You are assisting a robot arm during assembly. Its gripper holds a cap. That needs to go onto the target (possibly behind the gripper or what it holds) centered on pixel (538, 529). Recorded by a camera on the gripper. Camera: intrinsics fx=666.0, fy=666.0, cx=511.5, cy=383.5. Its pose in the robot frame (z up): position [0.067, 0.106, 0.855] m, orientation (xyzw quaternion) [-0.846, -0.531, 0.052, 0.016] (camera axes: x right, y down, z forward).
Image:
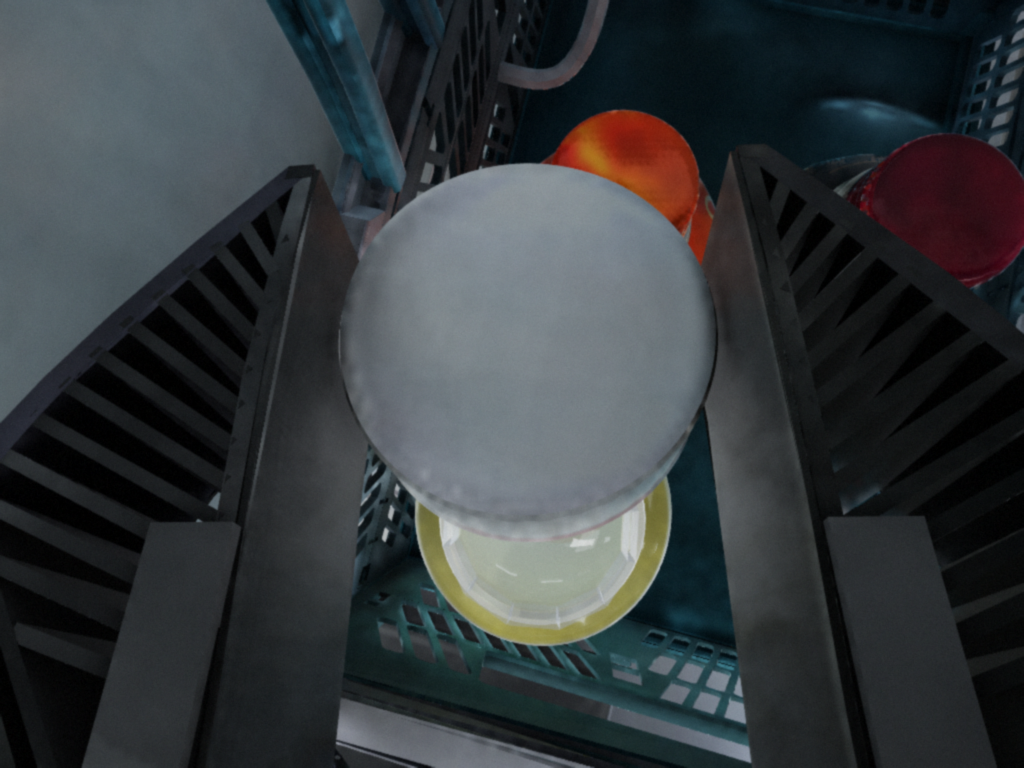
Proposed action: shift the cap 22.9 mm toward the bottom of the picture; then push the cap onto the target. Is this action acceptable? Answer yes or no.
No. Tilt the cap's tail end 15.6° toward the bottom of the picture, pivoting on its leading end. Then make that move, and push it straight on.
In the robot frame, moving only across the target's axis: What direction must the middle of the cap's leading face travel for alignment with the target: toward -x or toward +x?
+x
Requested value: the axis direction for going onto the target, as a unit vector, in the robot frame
[0.00, 0.00, -1.00]
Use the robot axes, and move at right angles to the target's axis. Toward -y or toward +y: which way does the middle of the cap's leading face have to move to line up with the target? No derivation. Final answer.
-y
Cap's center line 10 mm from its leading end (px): (528,344)
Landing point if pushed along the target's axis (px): (539,395)
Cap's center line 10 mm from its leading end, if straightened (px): (527,368)
